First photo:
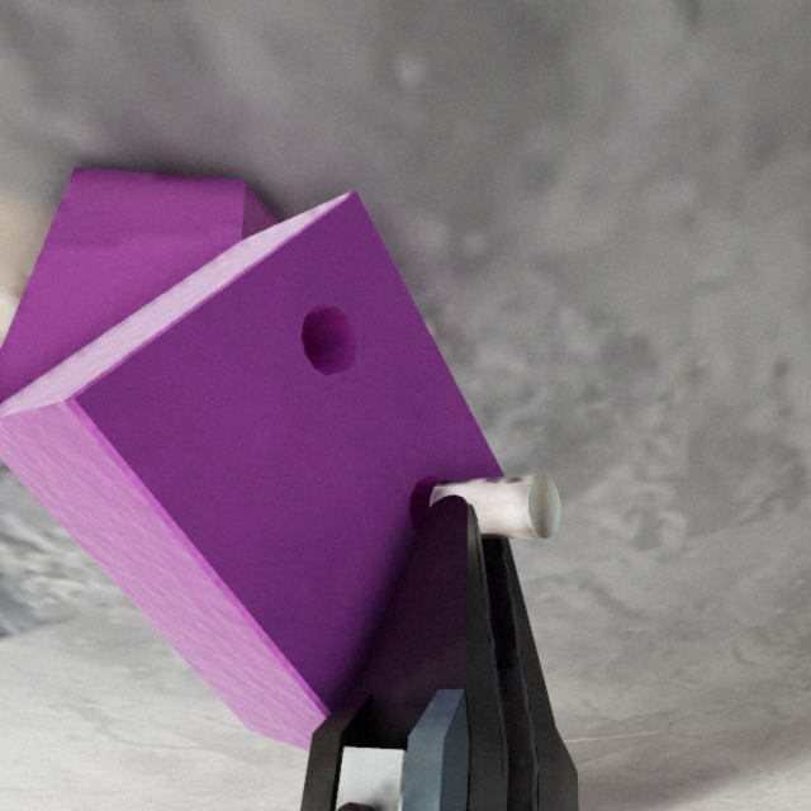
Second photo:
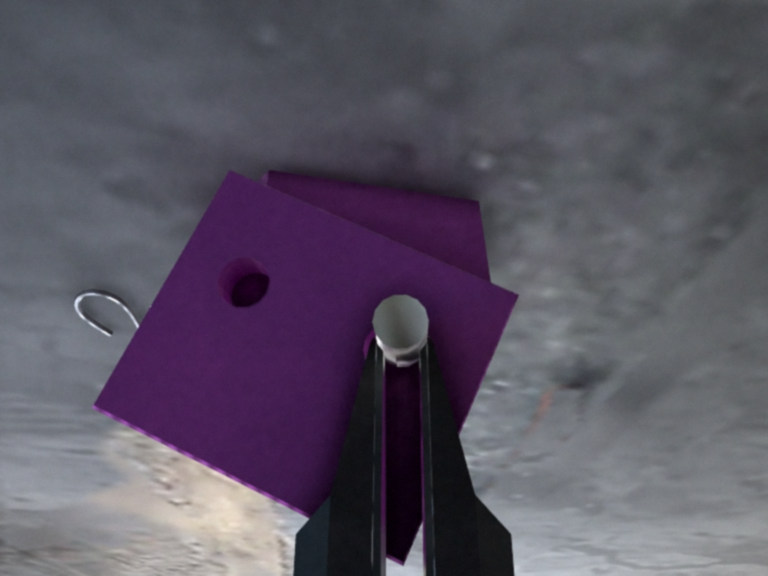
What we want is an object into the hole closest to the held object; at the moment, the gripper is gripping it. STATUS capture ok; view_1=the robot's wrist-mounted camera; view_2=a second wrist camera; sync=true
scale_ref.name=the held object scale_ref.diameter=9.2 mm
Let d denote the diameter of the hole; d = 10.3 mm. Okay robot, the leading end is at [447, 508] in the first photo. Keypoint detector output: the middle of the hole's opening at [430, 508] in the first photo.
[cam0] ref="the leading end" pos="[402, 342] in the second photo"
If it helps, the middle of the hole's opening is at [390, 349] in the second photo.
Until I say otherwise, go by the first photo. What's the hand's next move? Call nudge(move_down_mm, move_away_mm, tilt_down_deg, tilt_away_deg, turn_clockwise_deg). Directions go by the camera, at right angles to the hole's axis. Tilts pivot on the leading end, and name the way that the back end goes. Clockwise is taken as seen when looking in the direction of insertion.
nudge(0.0, -2.4, 1, 1, 0)
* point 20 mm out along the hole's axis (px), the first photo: [542, 508]
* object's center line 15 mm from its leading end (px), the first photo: [528, 506]
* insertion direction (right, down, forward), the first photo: [-0.75, 0.10, 0.65]
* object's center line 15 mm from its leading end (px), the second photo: [400, 325]
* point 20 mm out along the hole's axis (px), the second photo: [388, 326]
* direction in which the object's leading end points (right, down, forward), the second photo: [0.04, 0.28, 0.96]
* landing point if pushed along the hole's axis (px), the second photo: [402, 344]
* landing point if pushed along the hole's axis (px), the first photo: [439, 508]
